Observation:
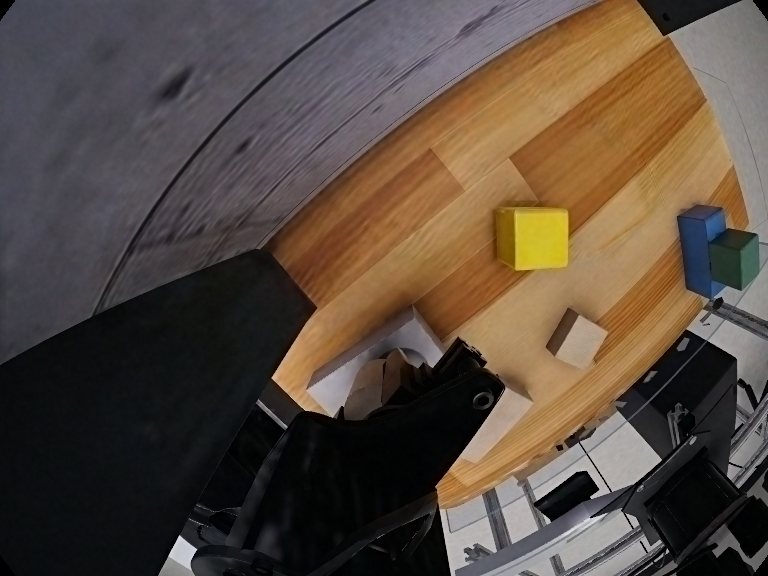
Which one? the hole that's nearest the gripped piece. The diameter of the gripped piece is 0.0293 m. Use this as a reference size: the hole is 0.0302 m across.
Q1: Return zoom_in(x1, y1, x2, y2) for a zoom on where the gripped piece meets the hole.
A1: zoom_in(320, 280, 490, 450)
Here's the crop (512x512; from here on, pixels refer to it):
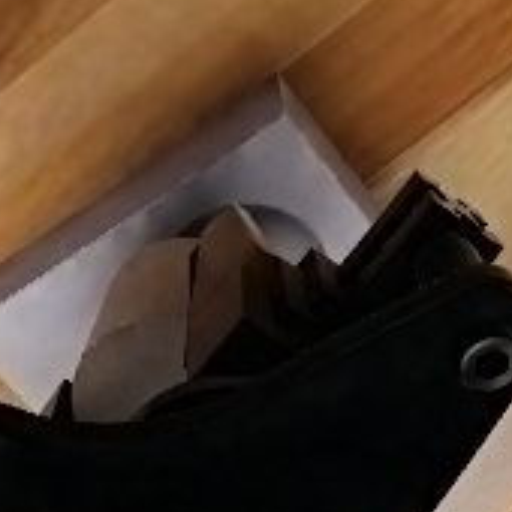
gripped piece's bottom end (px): (189, 316)
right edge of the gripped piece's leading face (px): (276, 318)
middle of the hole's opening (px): (245, 279)
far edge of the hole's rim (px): (244, 349)
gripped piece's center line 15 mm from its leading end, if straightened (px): (187, 367)
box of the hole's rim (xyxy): [161, 204, 329, 348]
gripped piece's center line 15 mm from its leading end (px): (182, 357)
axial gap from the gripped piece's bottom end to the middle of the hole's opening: 10.4 mm

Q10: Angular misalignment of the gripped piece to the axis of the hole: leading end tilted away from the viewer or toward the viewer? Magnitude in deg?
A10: 7° away

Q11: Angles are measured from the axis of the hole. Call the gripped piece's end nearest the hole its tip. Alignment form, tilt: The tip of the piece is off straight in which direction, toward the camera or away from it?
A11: The tip is off straight by 7° away from the camera.

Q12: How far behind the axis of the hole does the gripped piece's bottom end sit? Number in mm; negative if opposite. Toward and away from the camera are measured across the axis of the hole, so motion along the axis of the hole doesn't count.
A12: 1.3
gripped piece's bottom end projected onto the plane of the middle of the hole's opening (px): (191, 286)
